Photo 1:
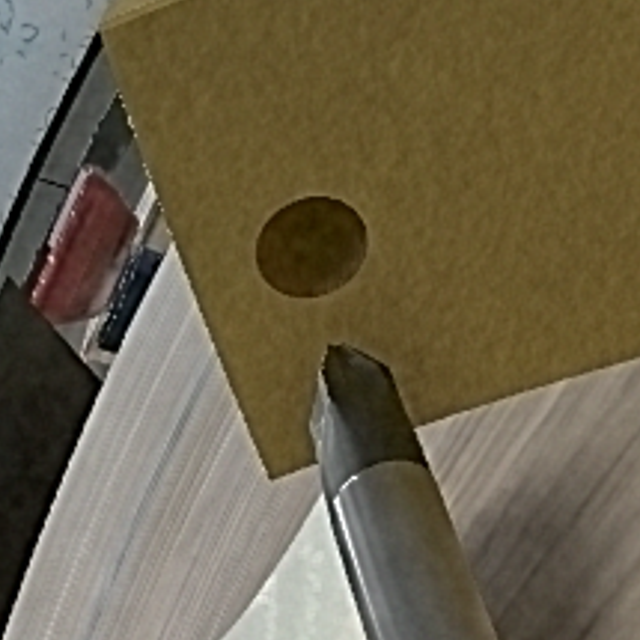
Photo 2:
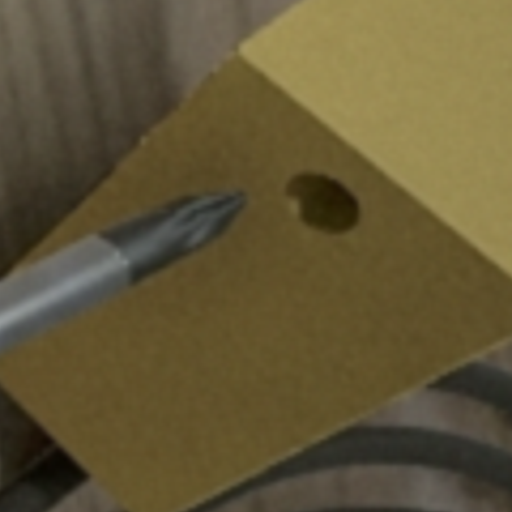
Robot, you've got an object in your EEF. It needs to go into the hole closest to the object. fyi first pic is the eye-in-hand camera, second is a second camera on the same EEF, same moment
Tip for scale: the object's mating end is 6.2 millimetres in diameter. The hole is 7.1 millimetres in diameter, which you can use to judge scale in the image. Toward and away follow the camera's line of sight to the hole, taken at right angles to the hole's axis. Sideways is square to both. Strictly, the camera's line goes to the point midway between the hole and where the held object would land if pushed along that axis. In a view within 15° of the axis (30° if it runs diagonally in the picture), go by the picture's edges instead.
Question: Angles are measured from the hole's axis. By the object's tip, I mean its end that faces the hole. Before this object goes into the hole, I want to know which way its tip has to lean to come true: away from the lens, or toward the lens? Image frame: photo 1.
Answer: Away from the lens
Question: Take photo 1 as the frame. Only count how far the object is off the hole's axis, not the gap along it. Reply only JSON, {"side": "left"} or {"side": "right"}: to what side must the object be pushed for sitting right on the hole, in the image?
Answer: {"side": "left"}
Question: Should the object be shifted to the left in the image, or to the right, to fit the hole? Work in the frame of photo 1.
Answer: It should be shifted to the left.
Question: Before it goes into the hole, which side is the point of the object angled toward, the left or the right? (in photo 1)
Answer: It's angled toward the left.
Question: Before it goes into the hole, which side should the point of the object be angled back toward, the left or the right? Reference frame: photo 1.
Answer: It should be angled back toward the right.
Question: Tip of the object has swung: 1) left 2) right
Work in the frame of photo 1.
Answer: 1
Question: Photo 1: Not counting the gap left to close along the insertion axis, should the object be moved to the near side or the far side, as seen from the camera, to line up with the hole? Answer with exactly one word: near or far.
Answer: near
